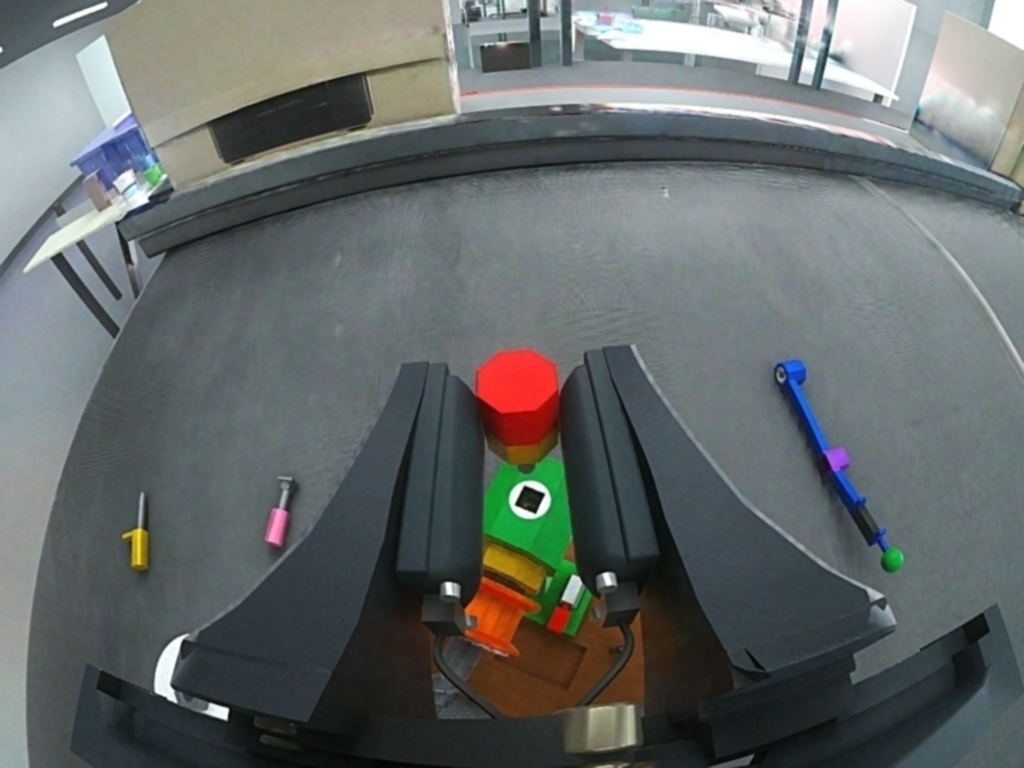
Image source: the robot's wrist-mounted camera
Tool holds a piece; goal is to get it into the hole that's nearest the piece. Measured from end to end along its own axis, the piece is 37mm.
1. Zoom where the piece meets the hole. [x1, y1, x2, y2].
[440, 400, 590, 550]
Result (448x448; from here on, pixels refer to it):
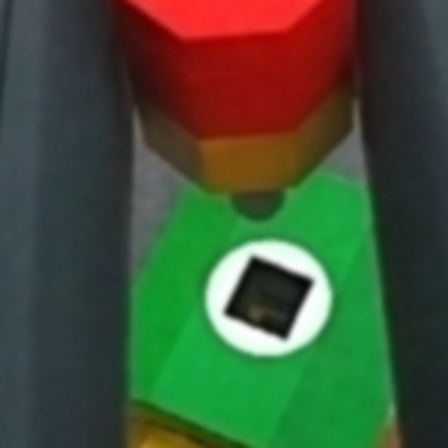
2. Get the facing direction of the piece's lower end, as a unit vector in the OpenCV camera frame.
[0.08, 0.63, 0.77]
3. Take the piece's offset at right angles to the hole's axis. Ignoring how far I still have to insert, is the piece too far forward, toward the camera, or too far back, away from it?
It's too far forward.
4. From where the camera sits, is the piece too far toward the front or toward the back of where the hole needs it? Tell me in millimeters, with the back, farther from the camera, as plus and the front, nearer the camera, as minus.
-0.8 mm
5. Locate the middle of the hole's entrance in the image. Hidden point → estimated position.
(268, 297)
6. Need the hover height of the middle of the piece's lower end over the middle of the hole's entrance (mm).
24.9 mm
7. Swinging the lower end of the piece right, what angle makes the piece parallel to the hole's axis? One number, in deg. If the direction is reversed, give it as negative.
-1
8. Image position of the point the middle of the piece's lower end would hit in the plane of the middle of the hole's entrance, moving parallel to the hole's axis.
(266, 304)
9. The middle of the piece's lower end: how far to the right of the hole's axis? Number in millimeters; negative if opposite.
-0.3
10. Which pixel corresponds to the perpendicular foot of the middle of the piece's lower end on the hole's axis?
(261, 197)
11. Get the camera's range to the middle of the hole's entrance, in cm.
14.1 cm
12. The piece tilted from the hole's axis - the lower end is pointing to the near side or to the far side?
Near side
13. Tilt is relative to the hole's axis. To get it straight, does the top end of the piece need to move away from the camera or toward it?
Toward
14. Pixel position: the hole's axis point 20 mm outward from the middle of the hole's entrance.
(263, 220)
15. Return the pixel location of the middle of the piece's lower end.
(258, 205)
